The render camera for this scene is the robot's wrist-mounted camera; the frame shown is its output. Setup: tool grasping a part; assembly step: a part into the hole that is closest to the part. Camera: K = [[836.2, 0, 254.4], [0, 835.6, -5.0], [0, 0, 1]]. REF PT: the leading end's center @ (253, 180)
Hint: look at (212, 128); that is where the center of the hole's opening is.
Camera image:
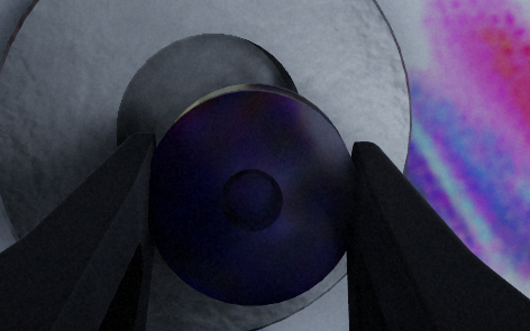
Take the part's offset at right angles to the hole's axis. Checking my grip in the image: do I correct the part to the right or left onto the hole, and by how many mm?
Left, 4 mm

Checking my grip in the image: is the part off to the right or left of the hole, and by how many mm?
Right, 4 mm

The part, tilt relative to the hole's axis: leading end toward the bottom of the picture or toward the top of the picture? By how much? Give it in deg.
Down, 1°

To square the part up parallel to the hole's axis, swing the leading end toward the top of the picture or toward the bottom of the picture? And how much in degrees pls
Up, 1°

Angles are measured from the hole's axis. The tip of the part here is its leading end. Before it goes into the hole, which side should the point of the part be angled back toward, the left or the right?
It should be angled back toward the left.

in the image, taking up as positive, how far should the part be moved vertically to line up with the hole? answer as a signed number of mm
+6 mm

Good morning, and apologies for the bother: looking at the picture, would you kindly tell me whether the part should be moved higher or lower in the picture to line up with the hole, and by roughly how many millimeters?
Higher, by 6 mm

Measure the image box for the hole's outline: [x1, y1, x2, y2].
[116, 33, 303, 222]

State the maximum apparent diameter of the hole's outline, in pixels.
192 px

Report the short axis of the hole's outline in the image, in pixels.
183 px

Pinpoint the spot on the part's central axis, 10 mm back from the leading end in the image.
(251, 197)

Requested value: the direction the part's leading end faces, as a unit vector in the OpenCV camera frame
[0.02, 0.00, 1.00]

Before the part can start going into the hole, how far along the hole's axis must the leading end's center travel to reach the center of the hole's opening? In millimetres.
Hard to tell when looking along the axis: roughly 4 to 18 mm. A look from the side would settle it.

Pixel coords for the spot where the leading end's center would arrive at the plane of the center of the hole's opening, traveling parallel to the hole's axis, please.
(241, 167)

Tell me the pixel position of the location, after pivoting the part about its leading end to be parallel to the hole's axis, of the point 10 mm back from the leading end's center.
(270, 198)
